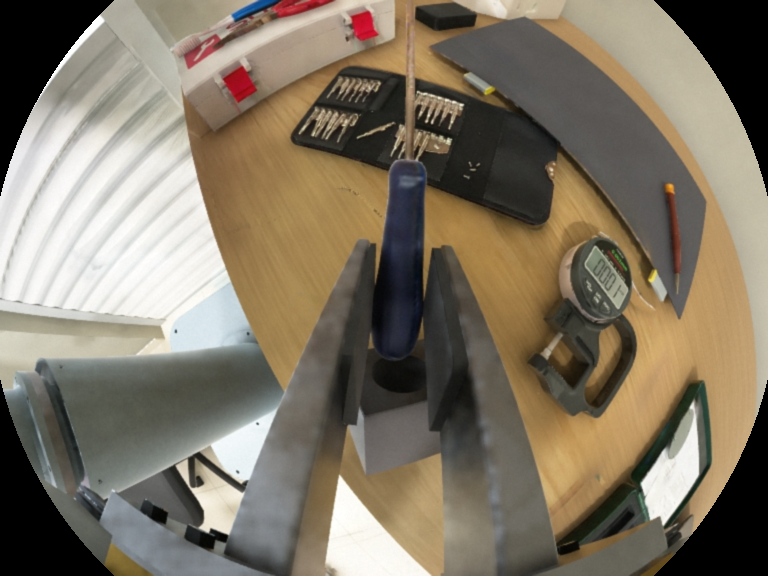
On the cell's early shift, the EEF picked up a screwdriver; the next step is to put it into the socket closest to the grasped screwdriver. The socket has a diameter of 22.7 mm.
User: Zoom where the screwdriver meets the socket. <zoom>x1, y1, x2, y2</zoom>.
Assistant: <zoom>300, 170, 560, 430</zoom>
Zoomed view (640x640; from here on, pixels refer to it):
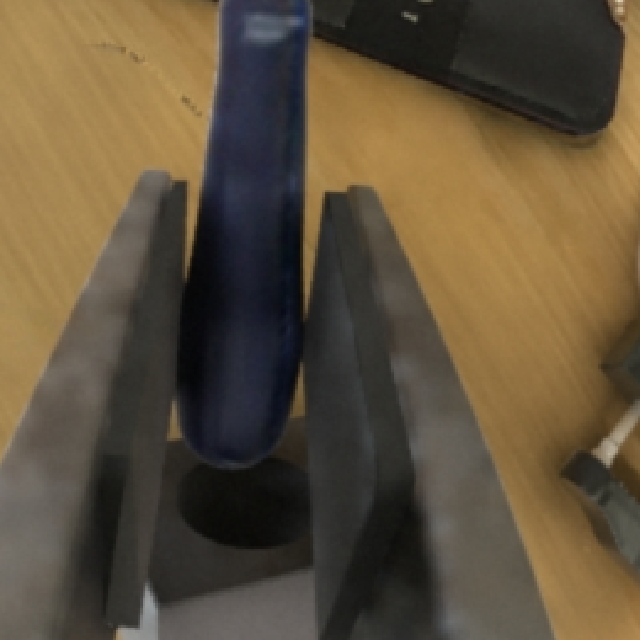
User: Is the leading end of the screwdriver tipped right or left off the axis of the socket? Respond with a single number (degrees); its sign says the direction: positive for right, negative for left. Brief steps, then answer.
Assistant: Leading end at (229,455)
50 mm back along its center line: (251,129)
If it were straight, that would be at (244,132)
The difference has a component of 5.4 px right
At about 7.57 px/mm, that's 5.4 / 7.57 = 0.7 mm
Its tail end leans asin(0.7 / 50) = 1° that way, so its leading end points left
Answer: -1
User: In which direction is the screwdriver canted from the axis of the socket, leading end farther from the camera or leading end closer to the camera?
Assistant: closer
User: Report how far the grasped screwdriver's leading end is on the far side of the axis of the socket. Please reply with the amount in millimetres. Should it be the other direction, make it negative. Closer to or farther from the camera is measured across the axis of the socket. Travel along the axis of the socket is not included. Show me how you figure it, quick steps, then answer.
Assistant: Leading end at (229,455), socket at (250,497)
Gap along the axis ≈ 2.9 mm
Pushed straight in, it lands at (228,470)
Its miss has a component of 26.0 px farther from the camera
Scale that way ≈ 3.97 px/mm
Offset = 26.0 / 3.97 = 6.5 mm
Answer: 6.5
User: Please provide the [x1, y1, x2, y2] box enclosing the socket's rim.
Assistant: [175, 453, 324, 549]
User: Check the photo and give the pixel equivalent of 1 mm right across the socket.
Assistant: 6.6
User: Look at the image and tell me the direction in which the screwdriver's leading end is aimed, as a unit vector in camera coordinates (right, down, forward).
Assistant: [-0.05, 0.96, 0.28]
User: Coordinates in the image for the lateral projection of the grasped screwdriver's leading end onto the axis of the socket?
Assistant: (251,482)
